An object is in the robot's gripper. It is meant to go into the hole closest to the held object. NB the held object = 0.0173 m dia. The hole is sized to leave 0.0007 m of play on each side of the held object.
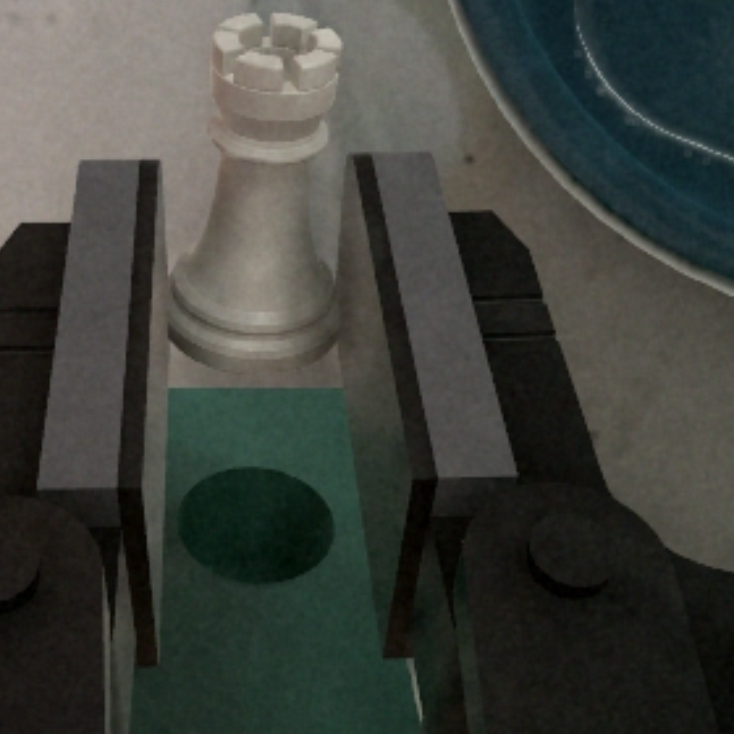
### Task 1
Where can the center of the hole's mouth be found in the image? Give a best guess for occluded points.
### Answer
(255, 522)
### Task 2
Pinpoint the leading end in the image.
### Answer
(249, 322)
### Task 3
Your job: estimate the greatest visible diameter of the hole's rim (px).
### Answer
158
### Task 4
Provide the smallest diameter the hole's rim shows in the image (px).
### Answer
115
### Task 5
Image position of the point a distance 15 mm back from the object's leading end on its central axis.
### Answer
(262, 186)
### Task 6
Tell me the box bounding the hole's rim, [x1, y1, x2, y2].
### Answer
[176, 467, 334, 583]
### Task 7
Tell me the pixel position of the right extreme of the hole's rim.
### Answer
(334, 530)
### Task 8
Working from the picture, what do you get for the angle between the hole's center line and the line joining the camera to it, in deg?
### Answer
44
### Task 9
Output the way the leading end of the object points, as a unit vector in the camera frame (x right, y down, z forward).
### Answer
[-0.06, 0.78, 0.63]
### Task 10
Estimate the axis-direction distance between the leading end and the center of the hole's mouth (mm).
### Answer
34.9
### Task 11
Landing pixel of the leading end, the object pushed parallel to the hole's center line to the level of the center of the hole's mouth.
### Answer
(229, 567)
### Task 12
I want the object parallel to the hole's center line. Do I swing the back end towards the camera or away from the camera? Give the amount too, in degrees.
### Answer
0°
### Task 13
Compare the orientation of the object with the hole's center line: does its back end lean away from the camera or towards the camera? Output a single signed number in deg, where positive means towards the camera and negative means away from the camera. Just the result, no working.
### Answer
0
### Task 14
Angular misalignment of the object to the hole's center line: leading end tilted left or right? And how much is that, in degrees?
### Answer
1° left
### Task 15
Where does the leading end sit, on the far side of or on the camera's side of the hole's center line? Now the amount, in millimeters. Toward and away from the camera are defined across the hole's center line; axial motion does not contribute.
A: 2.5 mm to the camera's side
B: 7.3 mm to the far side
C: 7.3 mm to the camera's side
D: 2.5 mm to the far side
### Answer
C
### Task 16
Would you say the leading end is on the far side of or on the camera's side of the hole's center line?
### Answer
camera's side
